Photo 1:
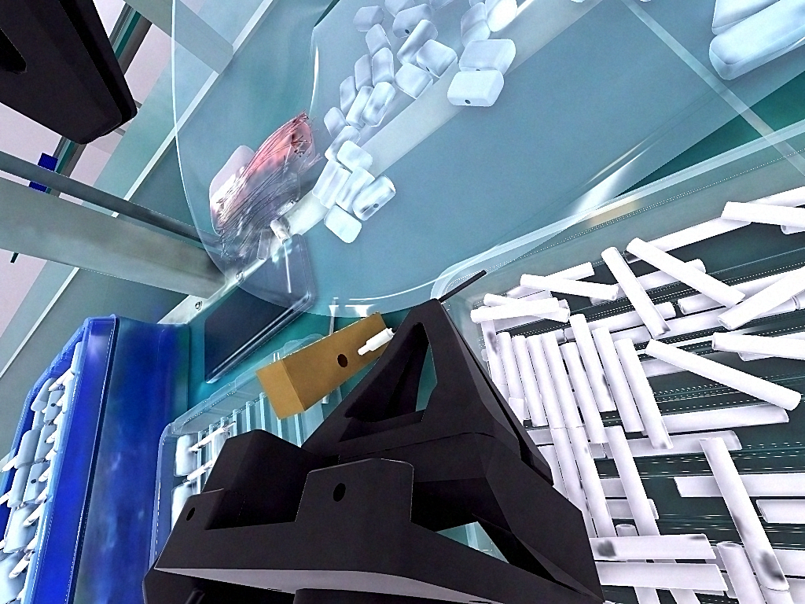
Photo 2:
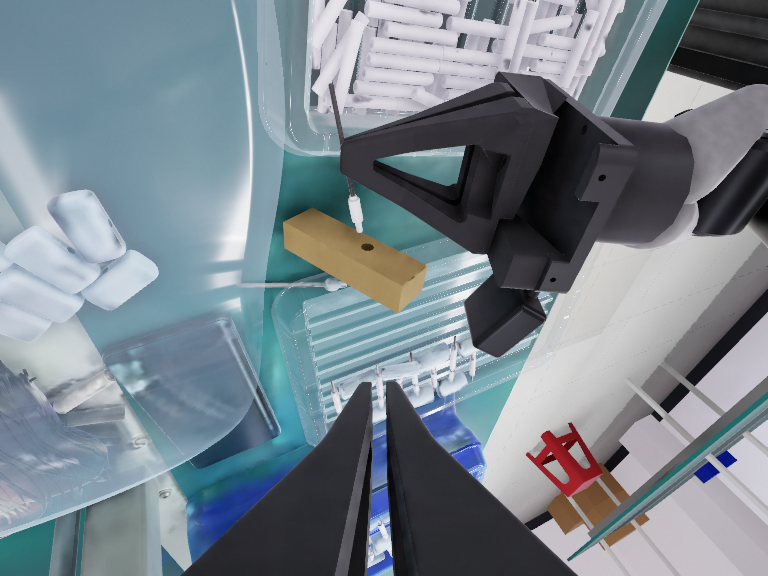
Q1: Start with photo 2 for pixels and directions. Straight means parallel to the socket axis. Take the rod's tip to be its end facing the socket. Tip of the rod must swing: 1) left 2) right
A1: 1
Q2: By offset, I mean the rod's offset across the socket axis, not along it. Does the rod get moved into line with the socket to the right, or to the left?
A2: right
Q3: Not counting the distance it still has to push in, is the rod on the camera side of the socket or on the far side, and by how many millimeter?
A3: On the far side, 3.6 mm.
